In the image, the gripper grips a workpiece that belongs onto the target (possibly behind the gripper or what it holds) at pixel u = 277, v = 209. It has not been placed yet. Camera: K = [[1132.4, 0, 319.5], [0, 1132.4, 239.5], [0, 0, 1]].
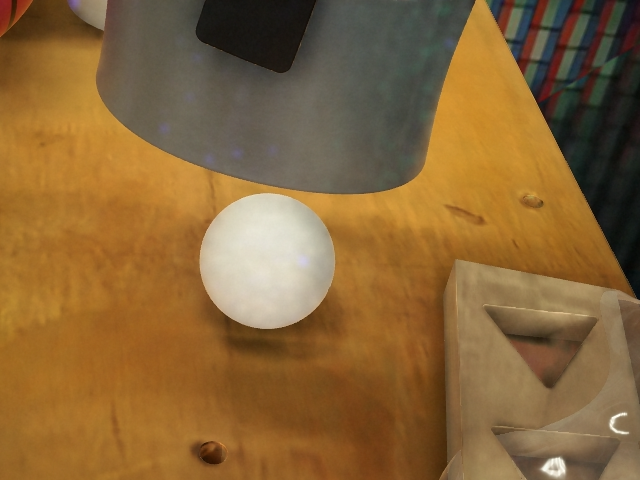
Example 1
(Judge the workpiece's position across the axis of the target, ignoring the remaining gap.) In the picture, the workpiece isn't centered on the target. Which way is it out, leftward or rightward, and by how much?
Leftward, 8.6 mm

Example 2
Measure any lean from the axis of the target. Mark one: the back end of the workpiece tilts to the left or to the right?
right

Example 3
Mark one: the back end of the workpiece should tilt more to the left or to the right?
left

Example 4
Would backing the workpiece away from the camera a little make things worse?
No

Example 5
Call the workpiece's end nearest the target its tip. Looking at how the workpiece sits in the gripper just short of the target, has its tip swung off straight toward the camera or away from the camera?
Its tip has swung 11.9° toward the camera.

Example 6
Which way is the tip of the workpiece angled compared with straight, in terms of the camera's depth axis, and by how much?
Toward the camera, 11.9°

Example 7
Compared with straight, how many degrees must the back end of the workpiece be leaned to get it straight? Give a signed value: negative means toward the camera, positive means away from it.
-11.9°
